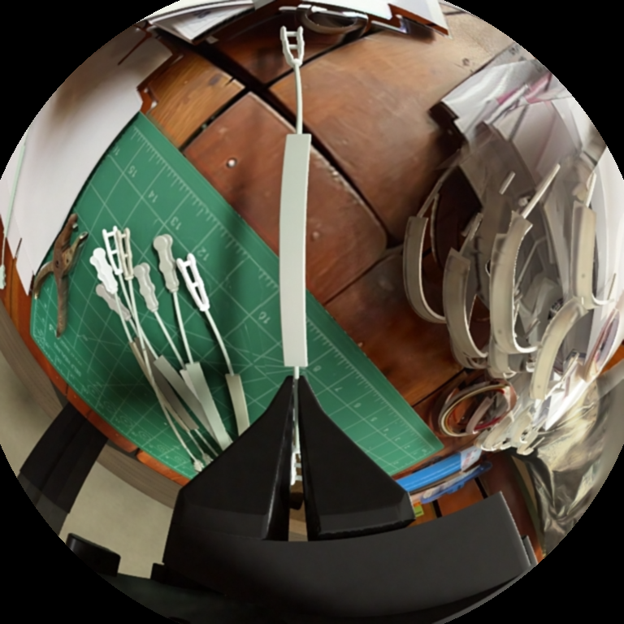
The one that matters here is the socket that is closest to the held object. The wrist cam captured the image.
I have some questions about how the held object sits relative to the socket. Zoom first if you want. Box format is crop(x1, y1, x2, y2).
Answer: crop(270, 440, 370, 540)
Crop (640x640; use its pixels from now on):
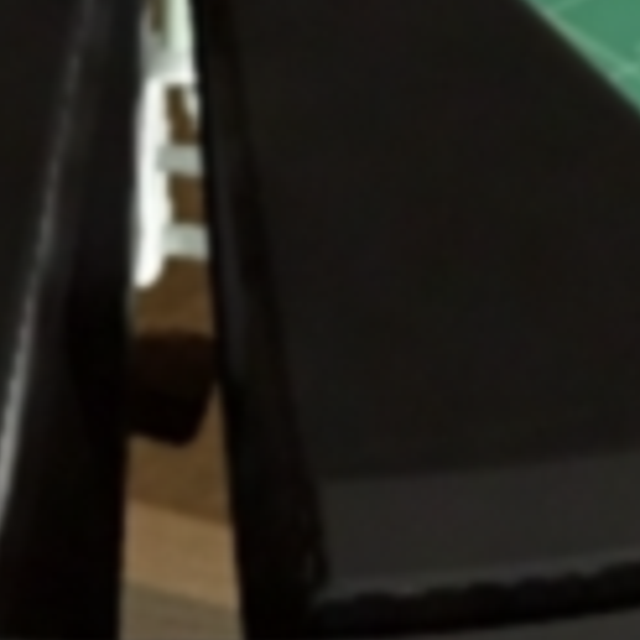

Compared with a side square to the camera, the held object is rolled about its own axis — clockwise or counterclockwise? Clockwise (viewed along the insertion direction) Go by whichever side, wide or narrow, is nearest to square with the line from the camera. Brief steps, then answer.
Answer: Across its leading end, its midline runs from (141, 259) to (248, 272)
Square to the camera, that would run from (140, 270) to (248, 261)
So it's rolled about 16° clockwise
So: clockwise

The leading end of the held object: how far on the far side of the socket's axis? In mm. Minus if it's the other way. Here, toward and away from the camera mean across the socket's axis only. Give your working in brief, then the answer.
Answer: Leading end at (194, 266), socket at (151, 379)
Gap along the axis ≈ 16.9 mm
Pushed straight in, it lands at (202, 326)
Its miss has a component of 45.4 px away from the camera
Scale that way ≈ 8.35 px/mm
Offset = 45.4 / 8.35 = 5.4 mm
So: 5.4

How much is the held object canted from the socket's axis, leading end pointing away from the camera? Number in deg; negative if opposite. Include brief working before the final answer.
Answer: Leading end at (194, 266)
30 mm back along its center line: (173, 65)
If it were straight, that would be at (175, 122)
The difference has a component of 60.7 px away from the camera
At about 10.02 px/mm, that's 60.7 / 10.02 = 6.1 mm
Its rear end leans asin(6.1 / 30) = 12° that way, so its leading end points toward the camera
So: -12

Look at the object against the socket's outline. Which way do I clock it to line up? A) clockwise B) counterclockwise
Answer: A

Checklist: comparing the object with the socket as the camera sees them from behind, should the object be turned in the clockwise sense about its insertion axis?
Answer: Yes
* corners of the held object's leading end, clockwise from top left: (150, 228), (255, 240), (240, 305), (131, 291)
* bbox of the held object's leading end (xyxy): [131, 228, 255, 305]
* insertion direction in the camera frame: [0.01, 0.91, 0.41]
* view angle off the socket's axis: 20°
